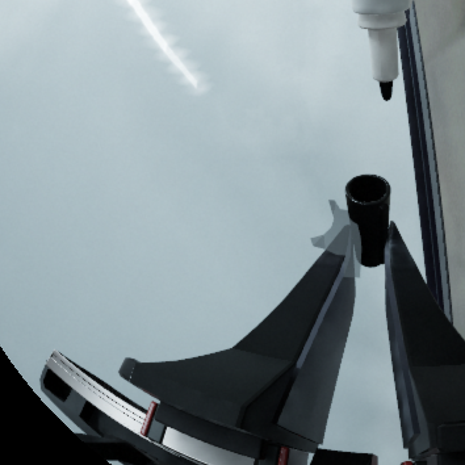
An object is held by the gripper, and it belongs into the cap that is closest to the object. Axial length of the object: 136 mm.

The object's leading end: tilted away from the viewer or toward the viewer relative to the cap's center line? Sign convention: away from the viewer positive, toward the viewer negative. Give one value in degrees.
1
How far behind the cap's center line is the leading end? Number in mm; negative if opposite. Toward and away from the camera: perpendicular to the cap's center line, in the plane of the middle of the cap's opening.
7.5
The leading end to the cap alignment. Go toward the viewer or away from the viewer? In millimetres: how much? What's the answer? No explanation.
toward, 7.5 mm
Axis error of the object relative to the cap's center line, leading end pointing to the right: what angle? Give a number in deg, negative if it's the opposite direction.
4
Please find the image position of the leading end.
(387, 100)
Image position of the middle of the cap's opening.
(367, 188)
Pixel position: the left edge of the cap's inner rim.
(348, 188)
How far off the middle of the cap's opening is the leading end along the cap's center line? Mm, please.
26.8 mm
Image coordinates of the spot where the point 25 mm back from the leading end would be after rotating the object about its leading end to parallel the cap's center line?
(388, 13)
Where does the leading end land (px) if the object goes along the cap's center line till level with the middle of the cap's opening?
(386, 172)
